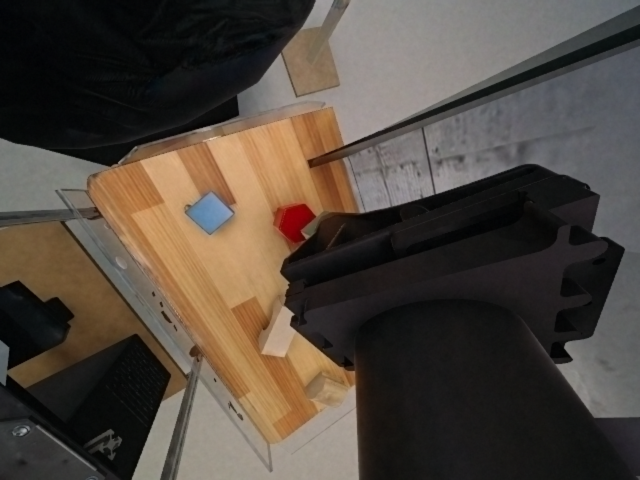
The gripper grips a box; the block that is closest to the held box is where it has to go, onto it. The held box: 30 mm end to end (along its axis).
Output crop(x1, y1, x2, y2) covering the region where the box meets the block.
crop(250, 170, 350, 270)
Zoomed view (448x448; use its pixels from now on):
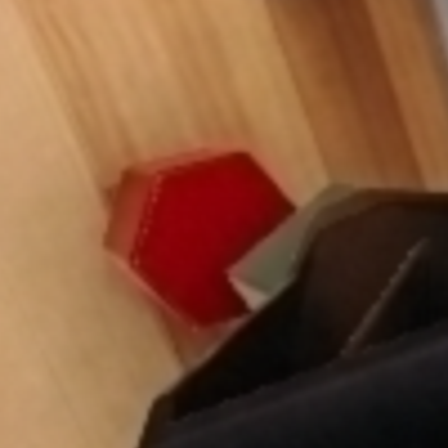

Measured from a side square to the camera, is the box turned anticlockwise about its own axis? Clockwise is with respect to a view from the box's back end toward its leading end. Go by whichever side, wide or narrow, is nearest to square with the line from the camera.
No

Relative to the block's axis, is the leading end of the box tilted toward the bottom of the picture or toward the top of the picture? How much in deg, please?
Can't tell exactly from this view: somewhere between 17° up and 12° down. I'd look again from closer, or from another side.

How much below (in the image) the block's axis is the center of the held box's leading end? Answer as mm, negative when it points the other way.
0.7

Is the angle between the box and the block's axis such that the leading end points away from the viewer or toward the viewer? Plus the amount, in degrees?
Can't tell exactly from this view: somewhere between 24° toward and 4° away. I'd look again from closer, or from another side.

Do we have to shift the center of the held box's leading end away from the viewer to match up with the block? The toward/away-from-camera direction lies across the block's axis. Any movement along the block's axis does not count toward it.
No

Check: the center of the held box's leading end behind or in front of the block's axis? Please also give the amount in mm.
10.7 mm behind
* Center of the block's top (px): (221, 241)
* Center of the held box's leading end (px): (315, 280)
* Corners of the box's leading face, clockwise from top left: (223, 271), (333, 178), (397, 288), (298, 379)
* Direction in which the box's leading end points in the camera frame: [-0.51, -0.24, 0.83]

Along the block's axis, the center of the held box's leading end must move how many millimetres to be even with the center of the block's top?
Can't tell exactly from this far: probably 24 to 46 mm. A closer look would help.
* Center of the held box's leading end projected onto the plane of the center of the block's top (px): (261, 260)
